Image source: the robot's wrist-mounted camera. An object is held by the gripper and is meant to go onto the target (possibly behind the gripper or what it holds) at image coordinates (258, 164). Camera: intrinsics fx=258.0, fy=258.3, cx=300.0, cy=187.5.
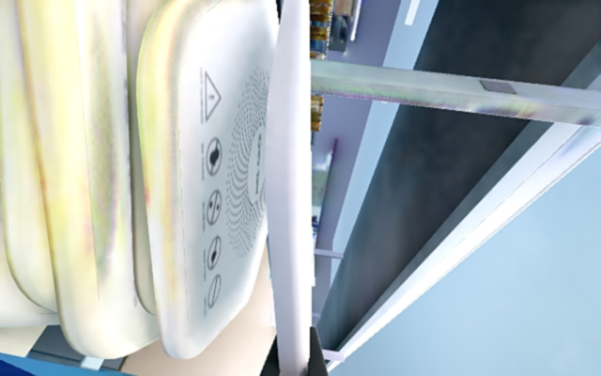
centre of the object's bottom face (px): [296, 195]
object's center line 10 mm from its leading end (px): [310, 194]
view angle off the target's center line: 77 degrees
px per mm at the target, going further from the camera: 0.3
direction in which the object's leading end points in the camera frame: [-1.00, 0.01, 0.05]
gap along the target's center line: 34.1 mm
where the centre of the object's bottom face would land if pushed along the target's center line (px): [253, 189]

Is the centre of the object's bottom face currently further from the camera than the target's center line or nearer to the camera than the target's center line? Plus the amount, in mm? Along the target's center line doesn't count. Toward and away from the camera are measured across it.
Can't tell exactly from this view: probably between 20.0 mm nearer and 5.0 mm nearer. I'd look again from closer, or from another side.

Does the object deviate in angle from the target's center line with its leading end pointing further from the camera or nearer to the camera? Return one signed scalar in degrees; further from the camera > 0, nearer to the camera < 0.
-1

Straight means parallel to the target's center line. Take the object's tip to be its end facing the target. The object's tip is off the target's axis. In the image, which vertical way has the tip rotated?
Down

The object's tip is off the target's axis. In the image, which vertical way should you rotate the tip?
Up
